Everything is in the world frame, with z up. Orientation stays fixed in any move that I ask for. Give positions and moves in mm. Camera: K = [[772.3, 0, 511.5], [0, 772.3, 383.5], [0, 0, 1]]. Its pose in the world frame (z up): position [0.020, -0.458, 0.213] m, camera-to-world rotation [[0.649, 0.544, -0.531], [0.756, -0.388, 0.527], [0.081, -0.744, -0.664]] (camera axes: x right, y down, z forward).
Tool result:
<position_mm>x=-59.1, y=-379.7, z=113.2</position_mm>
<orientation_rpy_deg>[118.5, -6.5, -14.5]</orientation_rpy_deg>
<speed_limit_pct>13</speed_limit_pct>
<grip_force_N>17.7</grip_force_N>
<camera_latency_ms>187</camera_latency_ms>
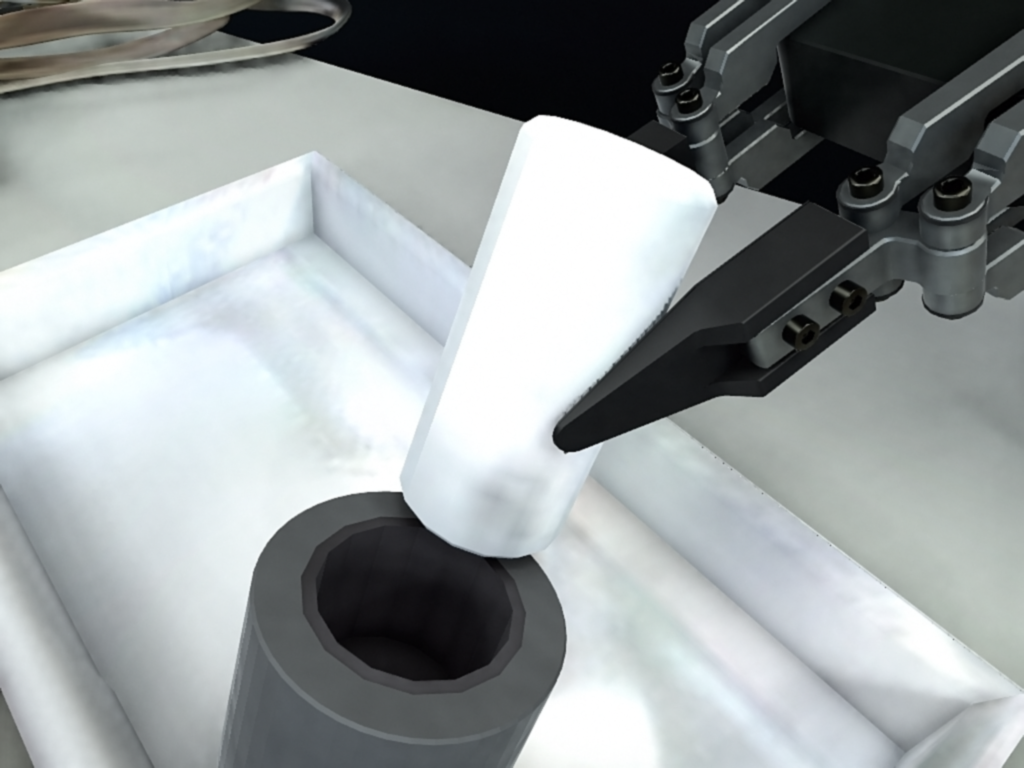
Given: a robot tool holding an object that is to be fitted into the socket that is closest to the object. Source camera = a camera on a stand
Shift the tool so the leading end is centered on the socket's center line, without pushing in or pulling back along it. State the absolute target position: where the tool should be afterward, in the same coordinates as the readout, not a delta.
x=-46.4, y=-404.0, z=120.6

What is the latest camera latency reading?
187 ms
